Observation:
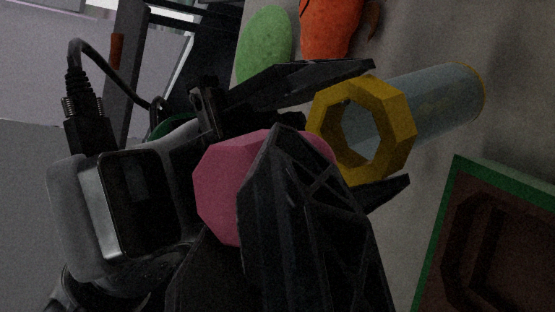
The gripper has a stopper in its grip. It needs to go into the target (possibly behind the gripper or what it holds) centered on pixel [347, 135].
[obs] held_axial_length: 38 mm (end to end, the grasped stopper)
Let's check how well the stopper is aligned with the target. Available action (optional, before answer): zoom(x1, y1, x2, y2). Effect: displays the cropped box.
zoom(190, 10, 470, 290)
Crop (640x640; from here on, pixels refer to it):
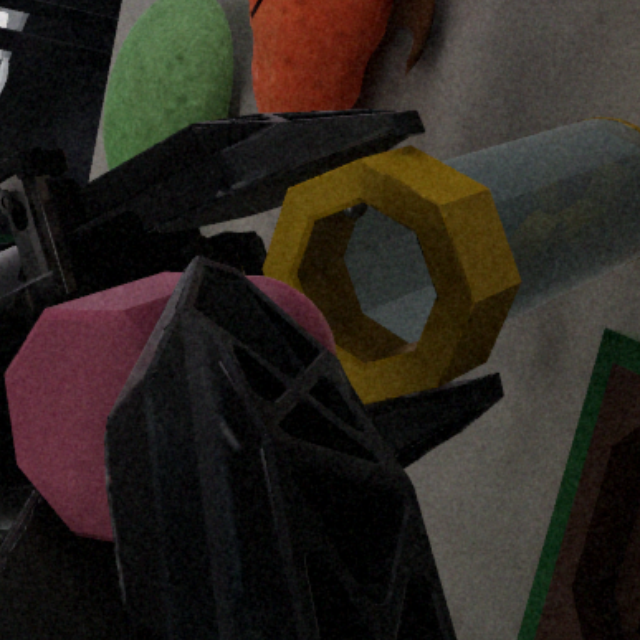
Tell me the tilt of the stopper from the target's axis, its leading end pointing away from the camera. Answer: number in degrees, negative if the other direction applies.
6
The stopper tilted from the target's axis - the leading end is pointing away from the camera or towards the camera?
Away
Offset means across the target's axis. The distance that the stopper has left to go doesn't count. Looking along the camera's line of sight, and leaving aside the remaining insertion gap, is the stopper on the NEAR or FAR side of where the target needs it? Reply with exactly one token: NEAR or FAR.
NEAR
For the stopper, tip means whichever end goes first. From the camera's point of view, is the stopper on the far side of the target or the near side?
The near side
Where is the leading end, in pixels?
(277, 350)
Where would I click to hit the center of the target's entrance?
(361, 285)
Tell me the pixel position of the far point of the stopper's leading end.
(222, 371)
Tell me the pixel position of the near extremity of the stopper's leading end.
(335, 327)
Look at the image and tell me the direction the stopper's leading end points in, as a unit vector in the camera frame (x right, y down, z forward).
[0.59, -0.22, 0.78]
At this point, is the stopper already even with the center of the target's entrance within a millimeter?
No
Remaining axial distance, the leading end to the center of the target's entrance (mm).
25.3 mm
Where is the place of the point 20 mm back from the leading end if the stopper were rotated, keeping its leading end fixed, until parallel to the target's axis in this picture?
(176, 391)
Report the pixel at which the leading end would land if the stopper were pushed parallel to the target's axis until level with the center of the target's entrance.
(382, 306)
